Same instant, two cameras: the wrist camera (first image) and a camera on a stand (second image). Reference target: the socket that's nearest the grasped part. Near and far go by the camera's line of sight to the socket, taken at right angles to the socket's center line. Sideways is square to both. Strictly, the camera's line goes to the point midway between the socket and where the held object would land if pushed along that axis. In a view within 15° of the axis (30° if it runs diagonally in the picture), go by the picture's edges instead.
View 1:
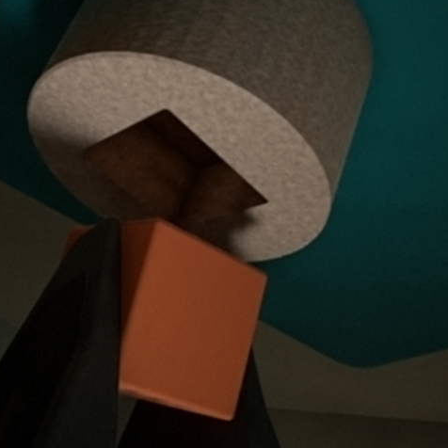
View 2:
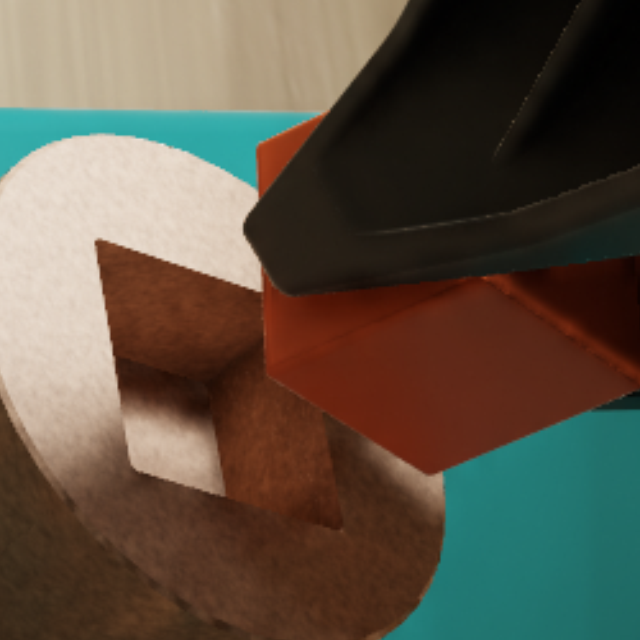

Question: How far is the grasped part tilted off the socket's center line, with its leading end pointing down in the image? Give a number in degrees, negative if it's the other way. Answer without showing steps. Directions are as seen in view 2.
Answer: -13
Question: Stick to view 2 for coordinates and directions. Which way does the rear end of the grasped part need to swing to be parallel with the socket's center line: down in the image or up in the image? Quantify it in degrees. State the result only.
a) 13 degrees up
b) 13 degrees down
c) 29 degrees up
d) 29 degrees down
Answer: a
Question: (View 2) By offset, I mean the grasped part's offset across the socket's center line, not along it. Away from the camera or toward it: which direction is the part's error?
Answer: Away from the camera.
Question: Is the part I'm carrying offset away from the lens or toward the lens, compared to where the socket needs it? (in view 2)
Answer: It's offset away from the lens.
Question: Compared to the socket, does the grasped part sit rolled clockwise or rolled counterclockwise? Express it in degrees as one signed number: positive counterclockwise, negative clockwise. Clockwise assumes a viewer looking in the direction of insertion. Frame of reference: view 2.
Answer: -3
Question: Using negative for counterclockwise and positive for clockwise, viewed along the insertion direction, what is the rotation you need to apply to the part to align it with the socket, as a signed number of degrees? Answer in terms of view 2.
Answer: -3°
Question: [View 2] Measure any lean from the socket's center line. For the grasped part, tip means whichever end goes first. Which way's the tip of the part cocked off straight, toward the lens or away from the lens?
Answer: Toward
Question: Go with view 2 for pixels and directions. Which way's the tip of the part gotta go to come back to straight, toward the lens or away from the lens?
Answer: Away
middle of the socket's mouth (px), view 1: (170, 176)
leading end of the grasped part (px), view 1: (166, 249)
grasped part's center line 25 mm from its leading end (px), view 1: (133, 369)
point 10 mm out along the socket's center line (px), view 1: (153, 214)
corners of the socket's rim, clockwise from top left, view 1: (78, 151), (166, 107), (270, 202), (174, 229)
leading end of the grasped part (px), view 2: (340, 312)
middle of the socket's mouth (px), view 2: (219, 384)
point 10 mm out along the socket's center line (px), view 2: (275, 338)
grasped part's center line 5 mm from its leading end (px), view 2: (376, 296)
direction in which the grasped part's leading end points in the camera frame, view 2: [-0.77, 0.37, 0.53]
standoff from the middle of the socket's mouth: 0.015 m
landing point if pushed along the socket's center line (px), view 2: (252, 383)
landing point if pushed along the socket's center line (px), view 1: (192, 188)
